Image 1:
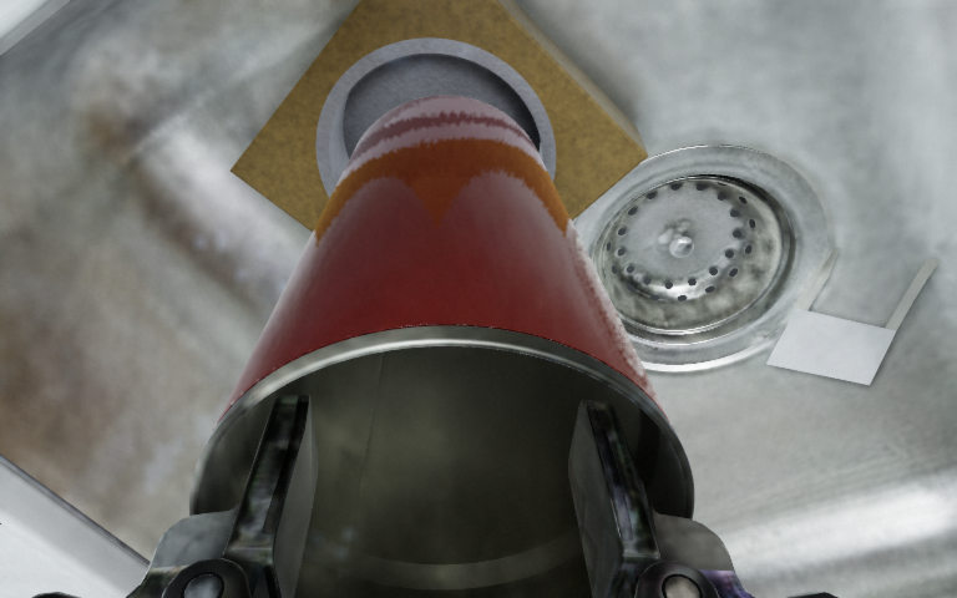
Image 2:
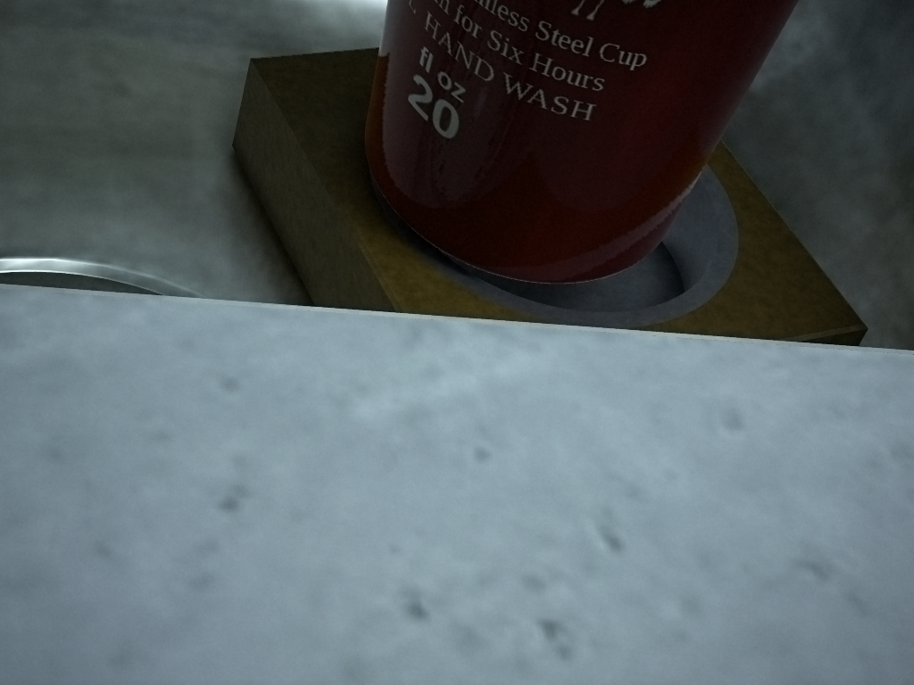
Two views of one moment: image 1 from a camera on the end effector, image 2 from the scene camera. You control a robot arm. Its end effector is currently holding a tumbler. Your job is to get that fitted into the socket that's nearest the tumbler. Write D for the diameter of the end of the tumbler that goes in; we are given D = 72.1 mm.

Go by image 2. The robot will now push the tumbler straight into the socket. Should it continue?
Not yet. Swing the tumbler's rear end 5° away from the viewer, pivoting on its leading end. Move the tumbler 9 mm to the right and 3 mm away from the viewer. Then push it straight in.
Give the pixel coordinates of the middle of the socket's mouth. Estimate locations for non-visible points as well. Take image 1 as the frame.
(435, 163)
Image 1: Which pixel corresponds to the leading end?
(446, 191)
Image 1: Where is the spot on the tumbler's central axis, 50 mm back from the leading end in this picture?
(446, 265)
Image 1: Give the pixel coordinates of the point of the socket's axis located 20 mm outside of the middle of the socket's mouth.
(429, 188)
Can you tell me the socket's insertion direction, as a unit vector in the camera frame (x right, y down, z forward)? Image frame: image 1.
[0.04, -0.58, 0.82]
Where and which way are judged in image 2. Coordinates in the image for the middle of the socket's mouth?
(556, 191)
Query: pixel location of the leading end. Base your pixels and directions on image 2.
(520, 167)
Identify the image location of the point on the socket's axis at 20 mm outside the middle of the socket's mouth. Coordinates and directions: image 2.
(582, 120)
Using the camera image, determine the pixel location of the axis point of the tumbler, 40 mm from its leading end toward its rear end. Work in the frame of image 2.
(570, 28)
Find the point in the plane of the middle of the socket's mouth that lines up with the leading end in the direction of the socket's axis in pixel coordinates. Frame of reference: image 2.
(514, 184)
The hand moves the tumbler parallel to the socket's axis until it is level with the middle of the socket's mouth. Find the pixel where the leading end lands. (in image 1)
(447, 185)
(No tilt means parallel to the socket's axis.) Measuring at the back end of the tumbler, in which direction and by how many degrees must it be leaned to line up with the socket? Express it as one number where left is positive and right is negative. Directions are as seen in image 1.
+4°
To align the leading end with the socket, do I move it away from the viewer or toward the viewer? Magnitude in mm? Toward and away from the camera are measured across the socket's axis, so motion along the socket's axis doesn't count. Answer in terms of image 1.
toward, 8 mm
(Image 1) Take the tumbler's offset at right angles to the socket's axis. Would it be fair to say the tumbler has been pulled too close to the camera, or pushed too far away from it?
pushed
